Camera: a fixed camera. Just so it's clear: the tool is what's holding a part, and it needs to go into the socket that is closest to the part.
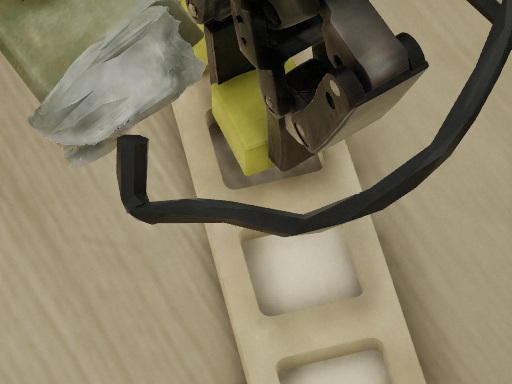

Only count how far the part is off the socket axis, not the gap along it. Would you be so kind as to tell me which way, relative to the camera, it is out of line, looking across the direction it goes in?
Away from the camera
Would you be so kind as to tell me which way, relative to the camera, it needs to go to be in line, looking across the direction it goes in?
Toward the camera
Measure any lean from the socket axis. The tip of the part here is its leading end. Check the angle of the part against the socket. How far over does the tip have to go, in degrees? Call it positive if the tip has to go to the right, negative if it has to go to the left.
+2°
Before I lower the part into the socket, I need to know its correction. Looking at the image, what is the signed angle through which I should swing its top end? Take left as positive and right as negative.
2°
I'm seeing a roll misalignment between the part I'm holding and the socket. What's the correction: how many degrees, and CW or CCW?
10° CW
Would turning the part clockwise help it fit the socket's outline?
Yes.
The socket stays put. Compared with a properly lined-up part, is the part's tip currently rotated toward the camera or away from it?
The tip is rotated 3° toward the camera.
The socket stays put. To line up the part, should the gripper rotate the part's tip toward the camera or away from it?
Rotate the tip 3° away from the camera.
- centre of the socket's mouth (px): (264, 138)
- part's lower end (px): (268, 131)
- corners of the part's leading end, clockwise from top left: (211, 112), (290, 85), (327, 149), (245, 178)
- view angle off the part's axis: 37°
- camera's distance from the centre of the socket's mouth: 57.5 cm
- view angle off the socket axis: 34°
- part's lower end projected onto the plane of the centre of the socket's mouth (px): (269, 136)
